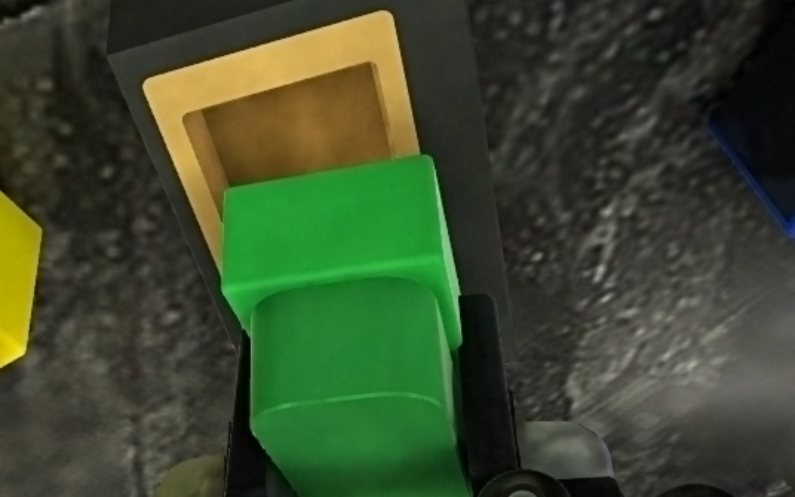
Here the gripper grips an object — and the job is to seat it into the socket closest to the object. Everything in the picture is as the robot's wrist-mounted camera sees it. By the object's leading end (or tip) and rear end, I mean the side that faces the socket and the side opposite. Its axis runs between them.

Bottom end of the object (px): [363, 281]
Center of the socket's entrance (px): [322, 236]
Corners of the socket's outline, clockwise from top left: [179, 114], [375, 59], [436, 333], [281, 371]
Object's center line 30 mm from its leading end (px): [373, 443]
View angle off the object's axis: 58°
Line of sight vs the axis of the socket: 40°
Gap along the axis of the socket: 11.1 mm
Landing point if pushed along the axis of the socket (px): [354, 240]
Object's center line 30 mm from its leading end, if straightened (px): [393, 414]
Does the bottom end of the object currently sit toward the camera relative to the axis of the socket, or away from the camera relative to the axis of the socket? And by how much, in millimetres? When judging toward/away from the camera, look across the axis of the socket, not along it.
Away, 2.5 mm
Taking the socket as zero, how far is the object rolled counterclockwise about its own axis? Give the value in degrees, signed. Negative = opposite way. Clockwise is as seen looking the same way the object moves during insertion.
1
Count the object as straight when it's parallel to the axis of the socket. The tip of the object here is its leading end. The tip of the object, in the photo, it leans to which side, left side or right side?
right
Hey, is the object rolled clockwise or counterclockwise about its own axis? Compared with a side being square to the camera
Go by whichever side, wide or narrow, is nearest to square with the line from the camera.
Counterclockwise
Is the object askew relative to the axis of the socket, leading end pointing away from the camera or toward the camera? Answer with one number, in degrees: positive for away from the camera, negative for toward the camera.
-15
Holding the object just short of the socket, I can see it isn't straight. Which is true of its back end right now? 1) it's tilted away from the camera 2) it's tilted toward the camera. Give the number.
1
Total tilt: 17°
